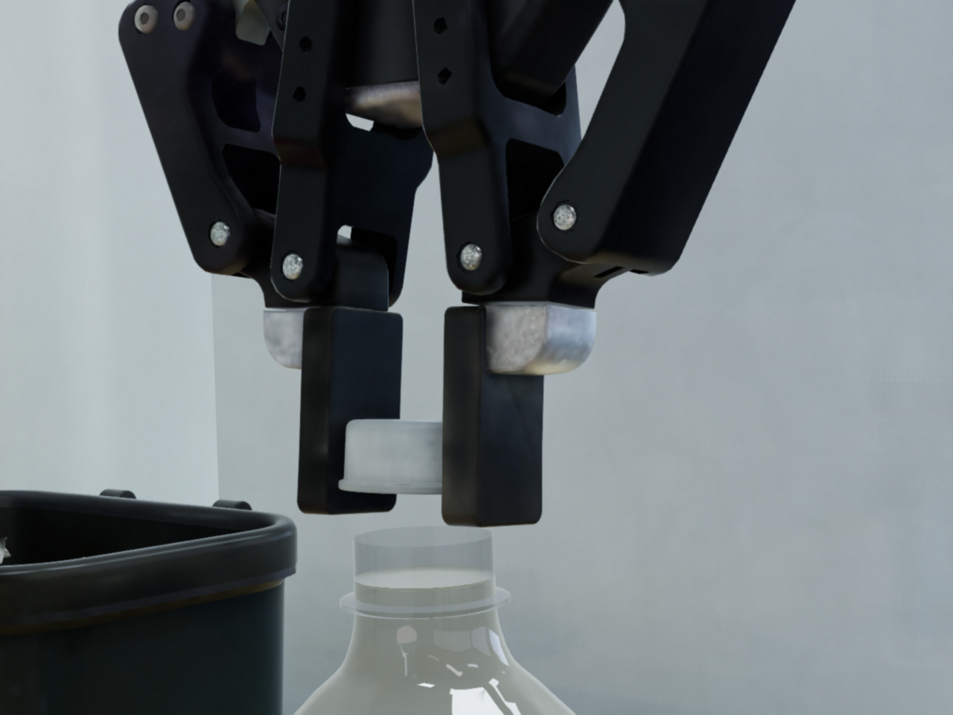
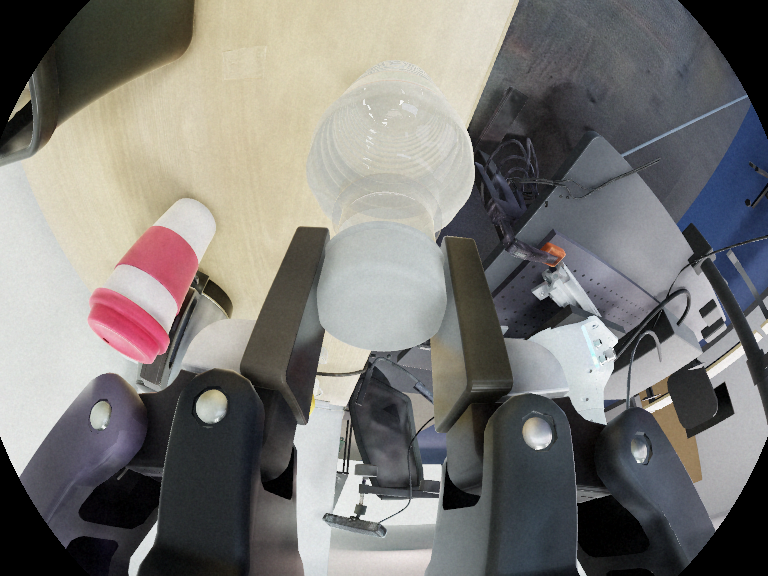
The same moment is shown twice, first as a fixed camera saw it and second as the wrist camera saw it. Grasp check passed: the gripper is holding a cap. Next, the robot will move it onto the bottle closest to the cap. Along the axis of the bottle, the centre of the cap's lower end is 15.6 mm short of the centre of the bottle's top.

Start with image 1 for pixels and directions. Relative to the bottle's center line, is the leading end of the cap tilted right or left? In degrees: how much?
3° left

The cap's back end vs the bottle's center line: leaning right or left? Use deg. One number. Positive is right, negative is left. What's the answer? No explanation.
3

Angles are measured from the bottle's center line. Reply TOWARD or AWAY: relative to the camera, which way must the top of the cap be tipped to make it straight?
TOWARD

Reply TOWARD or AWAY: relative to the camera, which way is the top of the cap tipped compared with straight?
AWAY
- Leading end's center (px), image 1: (420, 489)
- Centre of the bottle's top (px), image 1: (424, 576)
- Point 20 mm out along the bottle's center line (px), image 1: (421, 465)
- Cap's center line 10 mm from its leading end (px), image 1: (421, 433)
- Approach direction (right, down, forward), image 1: [0.03, 1.00, 0.04]
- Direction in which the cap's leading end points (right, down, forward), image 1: [-0.01, 1.00, -0.02]
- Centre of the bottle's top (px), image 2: (386, 232)
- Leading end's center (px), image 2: (382, 275)
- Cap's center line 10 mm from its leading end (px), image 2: (380, 309)
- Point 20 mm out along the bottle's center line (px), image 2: (382, 290)
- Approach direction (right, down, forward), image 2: [0.05, -0.76, 0.64]
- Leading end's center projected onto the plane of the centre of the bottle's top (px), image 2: (385, 232)
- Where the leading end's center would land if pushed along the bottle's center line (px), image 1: (423, 576)

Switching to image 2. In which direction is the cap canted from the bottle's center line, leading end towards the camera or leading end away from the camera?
Away

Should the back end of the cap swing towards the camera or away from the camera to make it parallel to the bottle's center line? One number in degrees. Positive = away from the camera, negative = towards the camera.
4

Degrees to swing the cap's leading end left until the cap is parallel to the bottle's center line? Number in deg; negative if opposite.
0
